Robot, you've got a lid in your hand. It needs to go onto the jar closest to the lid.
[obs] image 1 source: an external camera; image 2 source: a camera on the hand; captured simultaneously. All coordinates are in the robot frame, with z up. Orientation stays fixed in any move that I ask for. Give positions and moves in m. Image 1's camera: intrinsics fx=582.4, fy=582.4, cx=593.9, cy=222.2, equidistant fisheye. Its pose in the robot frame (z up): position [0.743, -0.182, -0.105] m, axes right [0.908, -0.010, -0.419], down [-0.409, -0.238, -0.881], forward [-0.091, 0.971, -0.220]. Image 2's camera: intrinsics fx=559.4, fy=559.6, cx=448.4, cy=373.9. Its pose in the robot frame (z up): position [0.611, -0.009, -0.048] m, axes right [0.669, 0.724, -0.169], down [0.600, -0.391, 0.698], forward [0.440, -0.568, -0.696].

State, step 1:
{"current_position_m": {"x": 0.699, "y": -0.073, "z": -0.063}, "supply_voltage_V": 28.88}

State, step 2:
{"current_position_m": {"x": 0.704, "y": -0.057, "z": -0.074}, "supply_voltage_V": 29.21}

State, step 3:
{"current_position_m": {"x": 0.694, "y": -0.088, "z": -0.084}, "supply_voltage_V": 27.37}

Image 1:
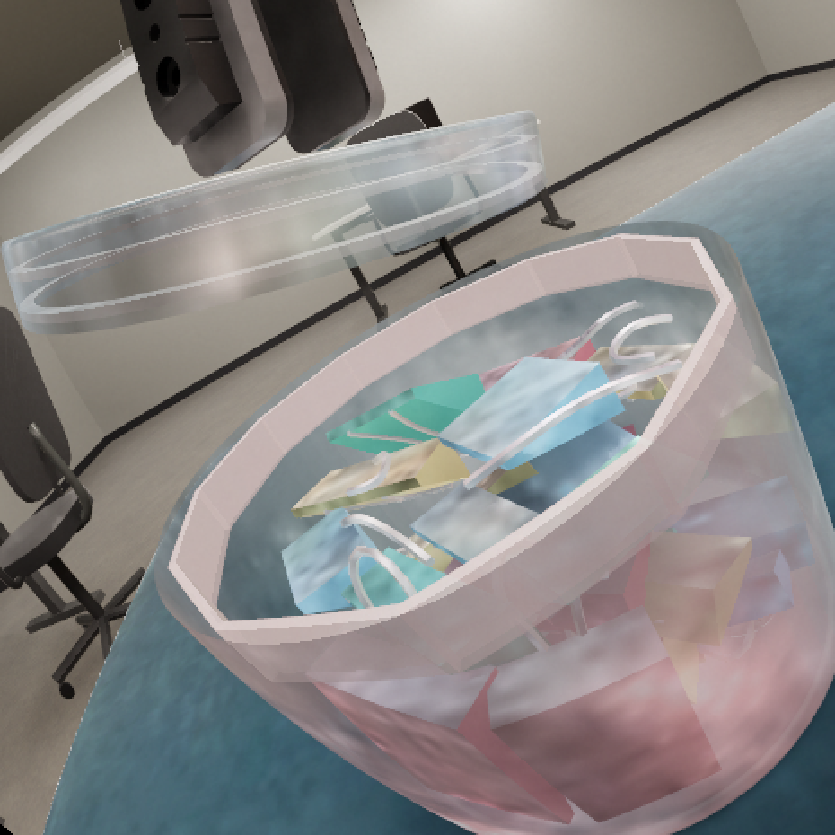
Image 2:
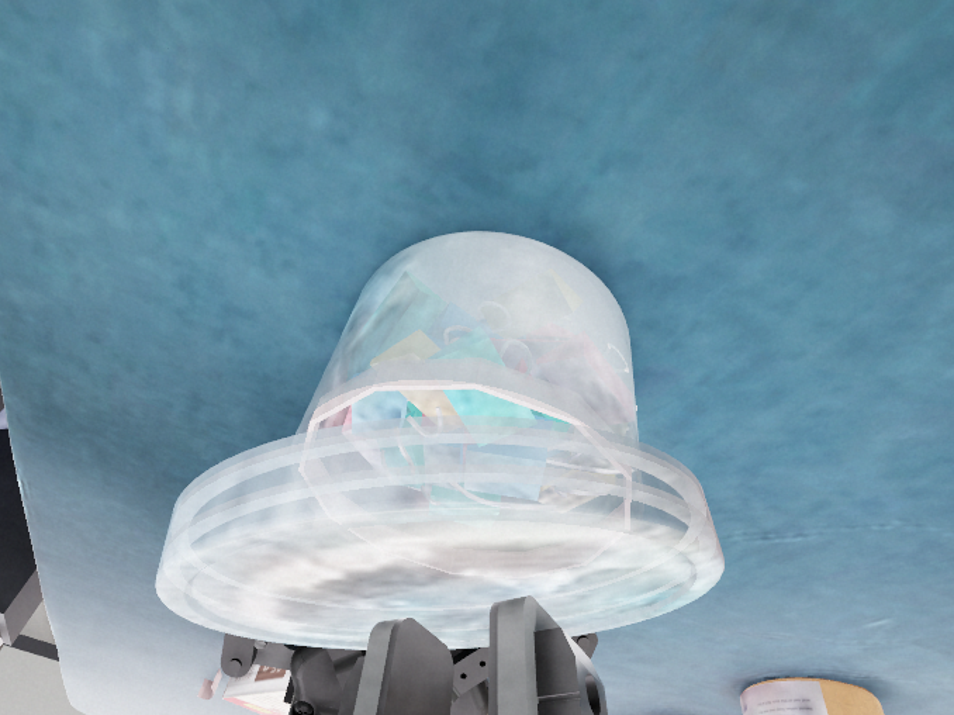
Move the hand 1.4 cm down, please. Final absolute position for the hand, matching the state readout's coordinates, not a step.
{"x": 0.694, "y": -0.088, "z": -0.098}

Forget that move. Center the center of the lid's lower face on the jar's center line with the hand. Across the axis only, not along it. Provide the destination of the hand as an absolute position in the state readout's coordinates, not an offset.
{"x": 0.716, "y": -0.109, "z": -0.084}

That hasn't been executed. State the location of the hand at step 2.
{"x": 0.704, "y": -0.057, "z": -0.074}
